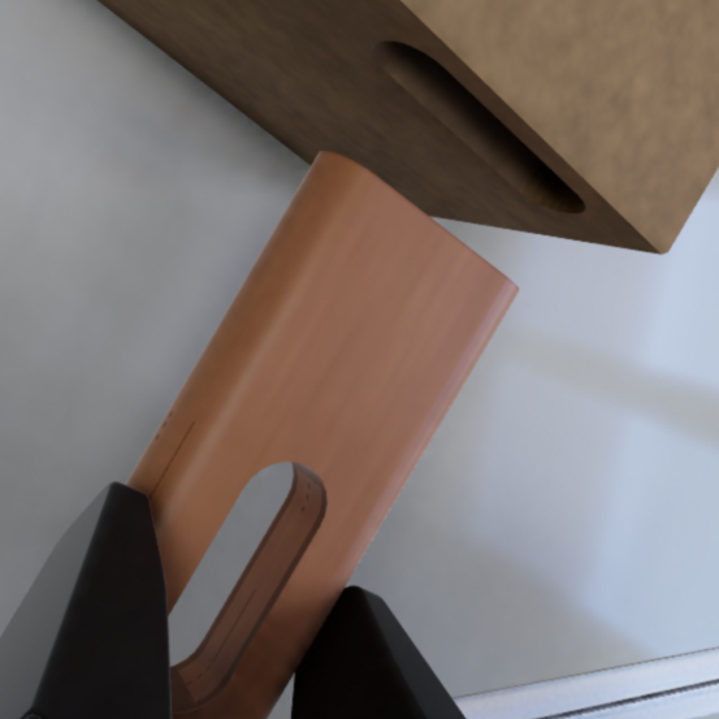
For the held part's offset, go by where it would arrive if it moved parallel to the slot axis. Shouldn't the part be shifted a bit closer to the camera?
Yes
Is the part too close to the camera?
No.
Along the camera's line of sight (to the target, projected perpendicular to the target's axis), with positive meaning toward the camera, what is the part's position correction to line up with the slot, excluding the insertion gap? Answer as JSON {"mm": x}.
{"mm": 6.5}
